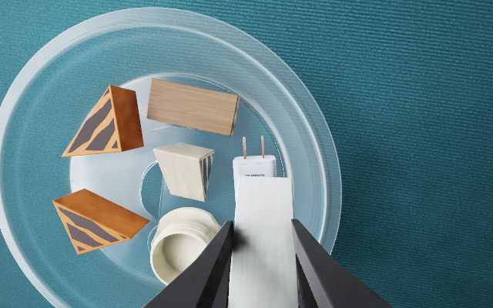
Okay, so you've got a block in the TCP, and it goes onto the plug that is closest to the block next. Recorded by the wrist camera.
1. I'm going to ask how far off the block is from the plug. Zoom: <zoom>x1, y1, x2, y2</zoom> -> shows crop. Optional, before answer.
<zoom>150, 118, 340, 308</zoom>
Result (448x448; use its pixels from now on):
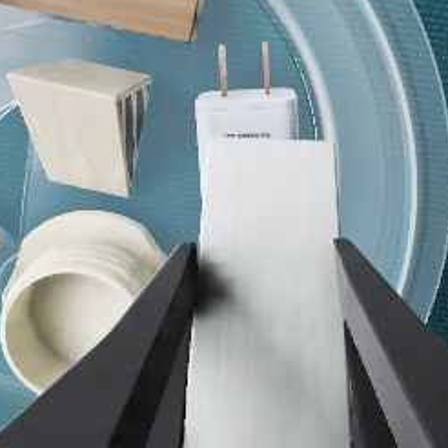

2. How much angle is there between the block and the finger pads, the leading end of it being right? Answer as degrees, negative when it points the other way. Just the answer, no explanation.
0

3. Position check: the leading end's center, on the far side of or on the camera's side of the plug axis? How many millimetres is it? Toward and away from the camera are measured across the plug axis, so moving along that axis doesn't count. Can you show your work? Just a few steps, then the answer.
Leading end at (267, 224), plug at (249, 174)
Gap along the axis ≈ 28.8 mm
Pushed straight on, it lands at (265, 182)
Its miss has a component of 6.9 px away from the camera
Scale that way ≈ 3.39 px/mm
Offset = 6.9 / 3.39 = 2.0 mm
So: 2.0 mm to the far side

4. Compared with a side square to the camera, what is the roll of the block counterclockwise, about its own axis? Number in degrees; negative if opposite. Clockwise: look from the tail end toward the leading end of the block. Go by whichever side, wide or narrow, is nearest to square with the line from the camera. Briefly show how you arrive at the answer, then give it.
Across its leading end, its midline runs from (206, 221) to (327, 227)
Square to the camera, that would run from (206, 226) to (328, 222)
So it's rolled about 5° clockwise
So: -5

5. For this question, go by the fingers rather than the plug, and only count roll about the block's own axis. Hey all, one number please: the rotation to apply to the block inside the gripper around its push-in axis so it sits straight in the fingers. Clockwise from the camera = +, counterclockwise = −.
-5°

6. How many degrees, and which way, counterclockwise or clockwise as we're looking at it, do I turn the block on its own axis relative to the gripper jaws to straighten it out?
5 degrees counterclockwise

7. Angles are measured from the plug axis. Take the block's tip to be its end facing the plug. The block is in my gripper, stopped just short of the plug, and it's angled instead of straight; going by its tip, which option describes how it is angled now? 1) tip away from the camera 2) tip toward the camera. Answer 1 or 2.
2

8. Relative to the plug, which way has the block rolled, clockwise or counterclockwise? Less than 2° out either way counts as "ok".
Clockwise
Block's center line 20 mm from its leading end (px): (269, 274)
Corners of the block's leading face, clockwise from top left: (208, 135), (334, 140), (321, 307), (204, 301)
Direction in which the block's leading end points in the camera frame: [0.05, -0.22, 0.97]
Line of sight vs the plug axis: 19°
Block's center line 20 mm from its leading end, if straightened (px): (268, 267)
